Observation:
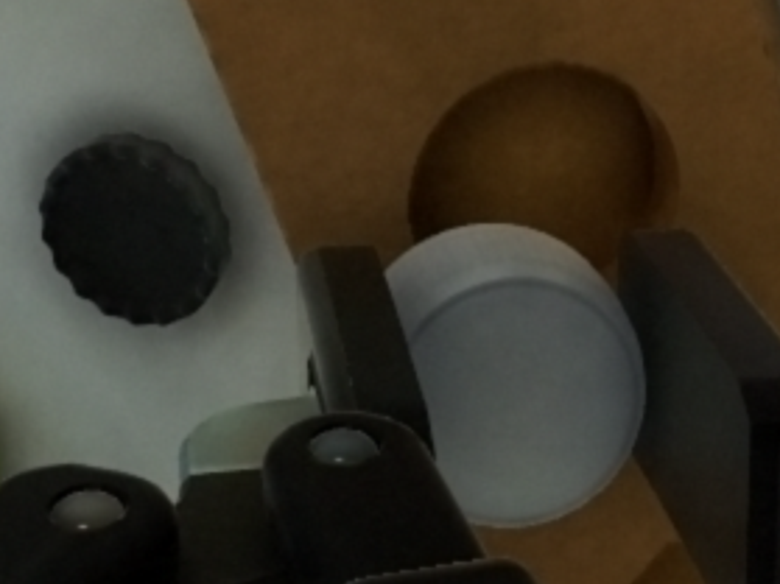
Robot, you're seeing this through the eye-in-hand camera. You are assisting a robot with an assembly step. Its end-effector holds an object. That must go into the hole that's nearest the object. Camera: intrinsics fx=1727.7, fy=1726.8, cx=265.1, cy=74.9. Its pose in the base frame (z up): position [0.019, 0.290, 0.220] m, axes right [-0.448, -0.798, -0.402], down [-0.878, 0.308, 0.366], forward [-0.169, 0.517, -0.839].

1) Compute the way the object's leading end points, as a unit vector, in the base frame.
[0.01, 0.52, -0.86]
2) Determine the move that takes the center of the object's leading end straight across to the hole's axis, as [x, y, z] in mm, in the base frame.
[5.8, -12.3, -6.8]
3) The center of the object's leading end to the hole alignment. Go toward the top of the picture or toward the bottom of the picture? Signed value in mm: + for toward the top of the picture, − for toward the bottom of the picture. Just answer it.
11.5
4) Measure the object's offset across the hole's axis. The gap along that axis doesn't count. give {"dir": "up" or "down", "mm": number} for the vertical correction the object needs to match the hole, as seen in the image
{"dir": "up", "mm": 11.5}
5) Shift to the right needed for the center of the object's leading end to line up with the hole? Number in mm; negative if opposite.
10.0
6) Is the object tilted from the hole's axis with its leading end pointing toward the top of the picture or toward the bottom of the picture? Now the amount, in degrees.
Down, 5.0°
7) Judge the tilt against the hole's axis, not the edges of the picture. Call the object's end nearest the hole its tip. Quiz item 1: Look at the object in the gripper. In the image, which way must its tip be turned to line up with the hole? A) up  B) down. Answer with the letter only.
A
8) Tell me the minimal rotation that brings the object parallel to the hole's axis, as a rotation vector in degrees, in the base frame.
[0, -5, -3]
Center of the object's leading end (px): (487, 358)
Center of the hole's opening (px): (545, 197)
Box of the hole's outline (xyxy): [408, 63, 679, 326]
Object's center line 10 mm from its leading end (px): (508, 392)
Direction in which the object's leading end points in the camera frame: [-0.07, -0.16, 0.98]
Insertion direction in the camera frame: [-0.12, -0.25, 0.96]
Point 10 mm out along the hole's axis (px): (572, 228)
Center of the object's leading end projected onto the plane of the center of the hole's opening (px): (452, 300)
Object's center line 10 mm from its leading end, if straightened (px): (512, 400)
